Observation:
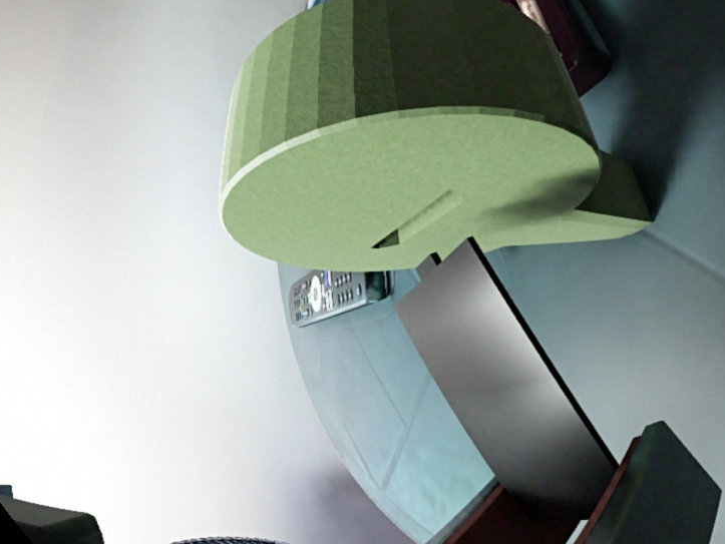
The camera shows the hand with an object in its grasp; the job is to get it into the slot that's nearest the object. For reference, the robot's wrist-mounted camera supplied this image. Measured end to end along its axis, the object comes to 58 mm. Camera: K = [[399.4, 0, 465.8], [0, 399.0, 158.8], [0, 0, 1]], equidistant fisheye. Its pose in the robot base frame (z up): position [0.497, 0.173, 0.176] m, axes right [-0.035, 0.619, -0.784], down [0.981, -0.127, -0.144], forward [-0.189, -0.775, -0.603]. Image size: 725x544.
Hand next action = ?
Swing the object's rear end 19 degrees left, pivoting on its leading end. Move the object 0.7 mm left. Then guide it straight in.

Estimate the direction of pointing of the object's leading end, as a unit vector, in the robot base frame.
[-0.81, -0.51, 0.27]

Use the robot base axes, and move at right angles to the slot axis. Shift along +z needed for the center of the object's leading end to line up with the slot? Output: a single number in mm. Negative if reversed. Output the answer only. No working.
0.5

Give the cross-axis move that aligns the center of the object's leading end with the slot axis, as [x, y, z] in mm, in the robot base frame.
[0.2, -0.6, 0.5]

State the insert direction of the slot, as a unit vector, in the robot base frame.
[-0.93, -0.36, 0.00]

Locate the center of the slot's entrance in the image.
(416, 224)

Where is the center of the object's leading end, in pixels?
(425, 260)

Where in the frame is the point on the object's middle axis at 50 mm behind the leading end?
(566, 485)

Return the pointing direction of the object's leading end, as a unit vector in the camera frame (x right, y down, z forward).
[-0.50, -0.77, 0.39]

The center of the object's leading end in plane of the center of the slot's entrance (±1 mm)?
no

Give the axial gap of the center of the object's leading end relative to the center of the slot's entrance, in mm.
7.4 mm

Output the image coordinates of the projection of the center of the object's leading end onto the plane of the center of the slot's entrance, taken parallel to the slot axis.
(419, 223)

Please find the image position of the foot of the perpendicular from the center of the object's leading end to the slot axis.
(421, 261)

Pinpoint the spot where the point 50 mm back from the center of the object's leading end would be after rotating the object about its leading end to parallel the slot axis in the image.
(478, 519)
